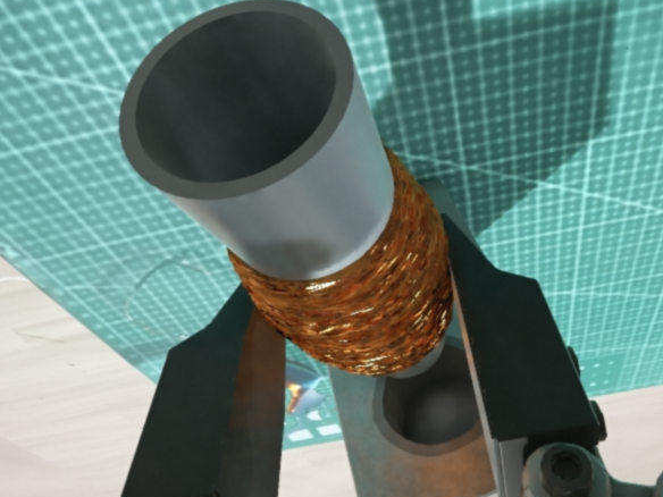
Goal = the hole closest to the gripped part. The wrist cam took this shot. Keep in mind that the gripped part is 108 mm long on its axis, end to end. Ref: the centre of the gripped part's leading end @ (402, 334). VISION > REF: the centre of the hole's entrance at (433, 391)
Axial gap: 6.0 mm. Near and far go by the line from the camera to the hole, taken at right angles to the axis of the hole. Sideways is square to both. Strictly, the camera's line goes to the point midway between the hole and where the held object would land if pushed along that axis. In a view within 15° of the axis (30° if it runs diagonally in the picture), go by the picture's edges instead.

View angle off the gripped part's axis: 16°
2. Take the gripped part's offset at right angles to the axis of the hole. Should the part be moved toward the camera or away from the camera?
toward the camera
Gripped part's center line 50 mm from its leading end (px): (364, 278)
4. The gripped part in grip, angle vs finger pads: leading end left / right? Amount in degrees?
Right, 2°
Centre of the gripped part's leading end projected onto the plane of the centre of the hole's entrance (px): (407, 345)
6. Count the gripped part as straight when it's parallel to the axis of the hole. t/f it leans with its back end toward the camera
true
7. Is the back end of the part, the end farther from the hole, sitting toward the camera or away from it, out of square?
Toward the camera
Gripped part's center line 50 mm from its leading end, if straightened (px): (347, 216)
